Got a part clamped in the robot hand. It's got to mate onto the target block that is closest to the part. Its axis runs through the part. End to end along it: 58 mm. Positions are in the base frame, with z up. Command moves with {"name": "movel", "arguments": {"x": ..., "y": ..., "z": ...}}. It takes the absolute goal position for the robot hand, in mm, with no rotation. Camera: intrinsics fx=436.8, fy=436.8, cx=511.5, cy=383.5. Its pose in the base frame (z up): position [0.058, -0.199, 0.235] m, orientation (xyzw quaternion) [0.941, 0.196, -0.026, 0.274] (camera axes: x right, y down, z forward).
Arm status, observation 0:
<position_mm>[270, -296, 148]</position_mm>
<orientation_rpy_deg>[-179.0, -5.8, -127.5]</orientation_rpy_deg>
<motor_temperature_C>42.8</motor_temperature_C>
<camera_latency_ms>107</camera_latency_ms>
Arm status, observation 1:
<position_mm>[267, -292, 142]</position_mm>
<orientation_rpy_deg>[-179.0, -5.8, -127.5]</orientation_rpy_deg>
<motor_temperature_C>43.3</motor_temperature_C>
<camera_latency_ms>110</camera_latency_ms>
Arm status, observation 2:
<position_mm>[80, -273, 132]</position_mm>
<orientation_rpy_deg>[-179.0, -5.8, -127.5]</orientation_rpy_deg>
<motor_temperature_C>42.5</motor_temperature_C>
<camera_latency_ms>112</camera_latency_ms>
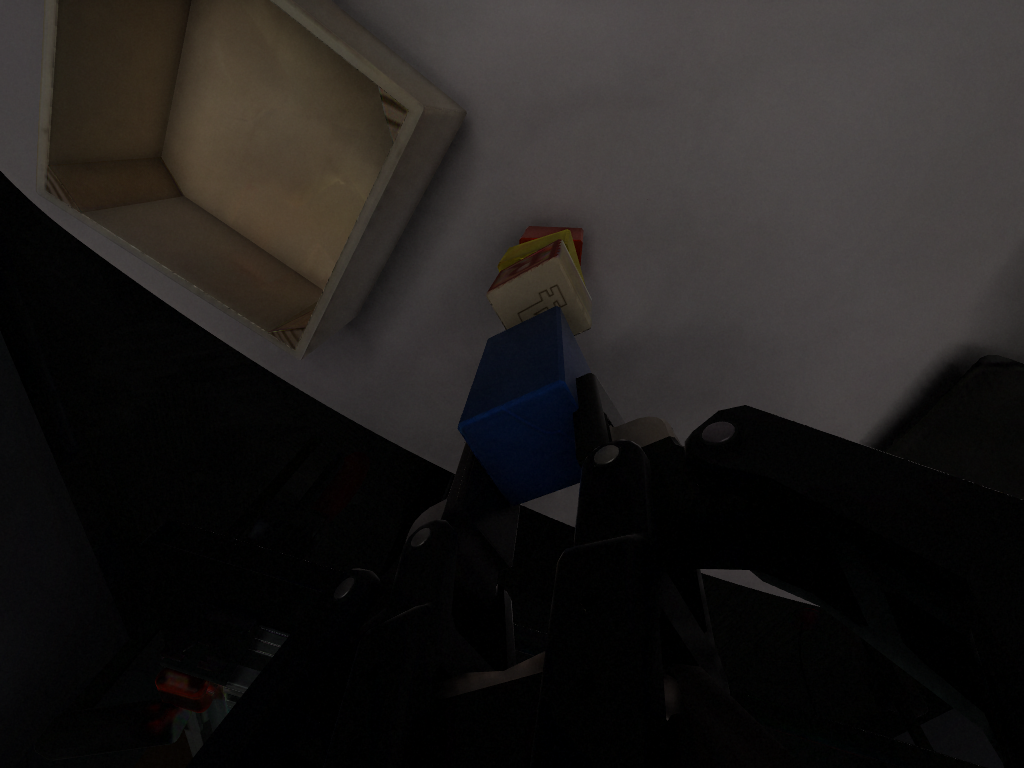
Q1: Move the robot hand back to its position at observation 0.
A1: {"name": "movel", "arguments": {"x": 270, "y": -296, "z": 148}}
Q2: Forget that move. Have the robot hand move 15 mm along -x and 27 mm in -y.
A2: {"name": "movel", "arguments": {"x": 65, "y": -300, "z": 132}}
